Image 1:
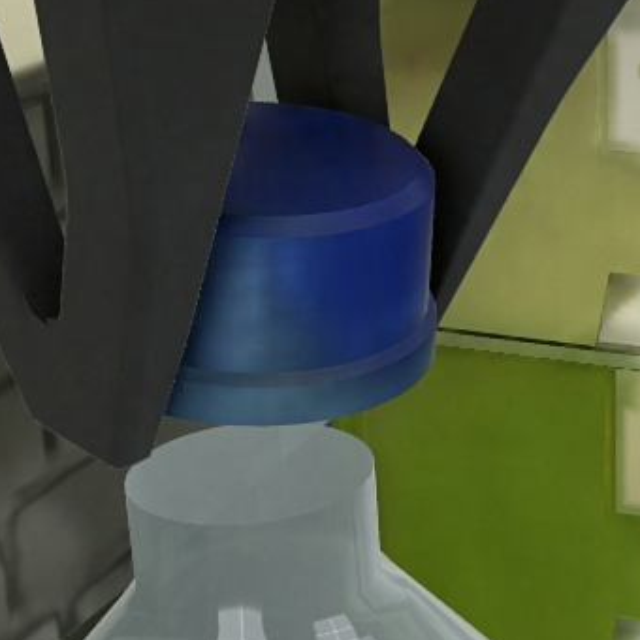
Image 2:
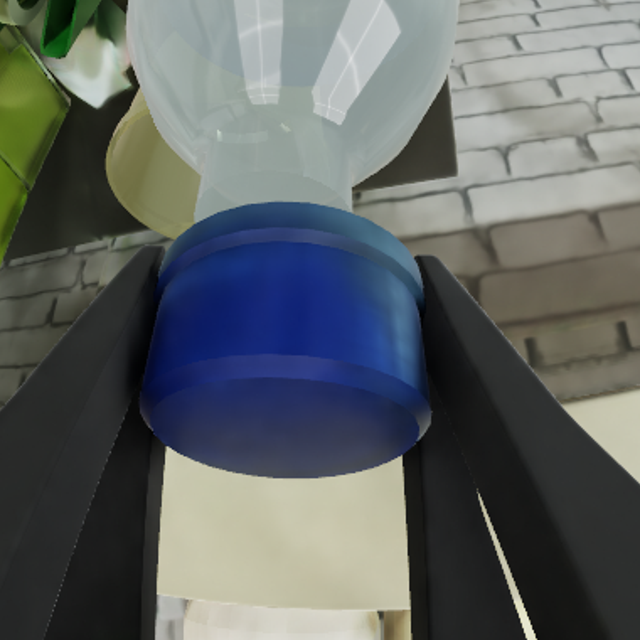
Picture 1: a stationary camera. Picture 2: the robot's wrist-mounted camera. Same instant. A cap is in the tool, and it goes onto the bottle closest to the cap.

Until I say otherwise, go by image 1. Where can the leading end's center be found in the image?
(257, 340)
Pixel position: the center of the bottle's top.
(250, 470)
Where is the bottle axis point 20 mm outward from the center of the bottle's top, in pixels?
(235, 293)
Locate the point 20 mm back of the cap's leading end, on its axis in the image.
(261, 154)
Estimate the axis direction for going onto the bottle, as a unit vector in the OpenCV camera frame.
[0.00, 0.95, 0.32]
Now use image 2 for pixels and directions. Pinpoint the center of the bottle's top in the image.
(273, 225)
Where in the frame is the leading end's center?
(289, 299)
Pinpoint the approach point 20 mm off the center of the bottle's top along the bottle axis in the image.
(265, 337)
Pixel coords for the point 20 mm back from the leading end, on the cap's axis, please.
(284, 440)
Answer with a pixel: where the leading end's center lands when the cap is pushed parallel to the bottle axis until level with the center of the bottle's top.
(294, 199)
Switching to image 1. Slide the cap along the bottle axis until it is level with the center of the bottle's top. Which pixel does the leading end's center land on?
(270, 497)
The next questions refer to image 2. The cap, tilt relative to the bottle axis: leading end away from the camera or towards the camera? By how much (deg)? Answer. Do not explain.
away, 8 degrees
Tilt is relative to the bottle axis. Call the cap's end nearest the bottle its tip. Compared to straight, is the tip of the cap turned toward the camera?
No
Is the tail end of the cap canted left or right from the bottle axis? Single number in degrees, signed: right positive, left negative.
0
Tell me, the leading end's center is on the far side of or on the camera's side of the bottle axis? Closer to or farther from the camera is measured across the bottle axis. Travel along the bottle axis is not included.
camera's side
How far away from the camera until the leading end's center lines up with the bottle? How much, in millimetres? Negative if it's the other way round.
+6.9
